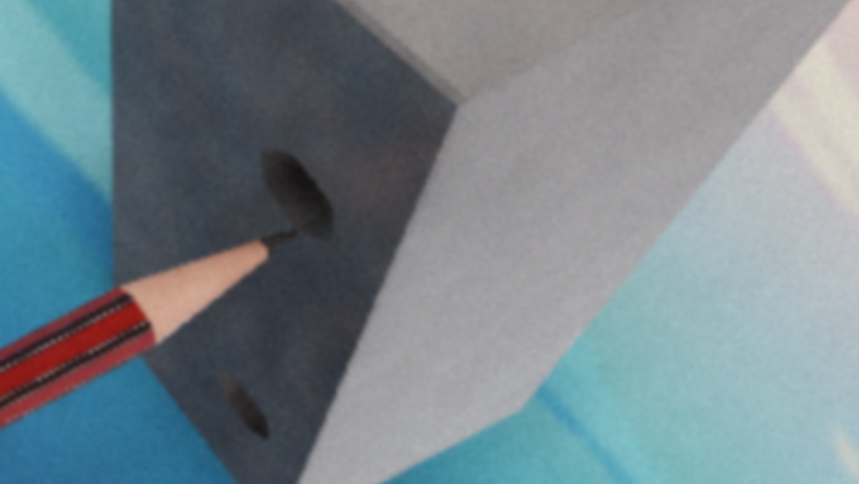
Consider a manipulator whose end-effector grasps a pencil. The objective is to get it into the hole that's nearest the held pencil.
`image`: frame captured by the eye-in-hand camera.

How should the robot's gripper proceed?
Shift the pencil 3 mm toward the top of the picture and 2 mm to the near side. Then push it straight in.
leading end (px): (297, 230)
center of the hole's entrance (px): (296, 194)
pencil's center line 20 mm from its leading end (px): (127, 320)
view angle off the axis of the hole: 67.5°
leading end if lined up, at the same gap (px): (287, 199)
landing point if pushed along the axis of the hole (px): (306, 225)
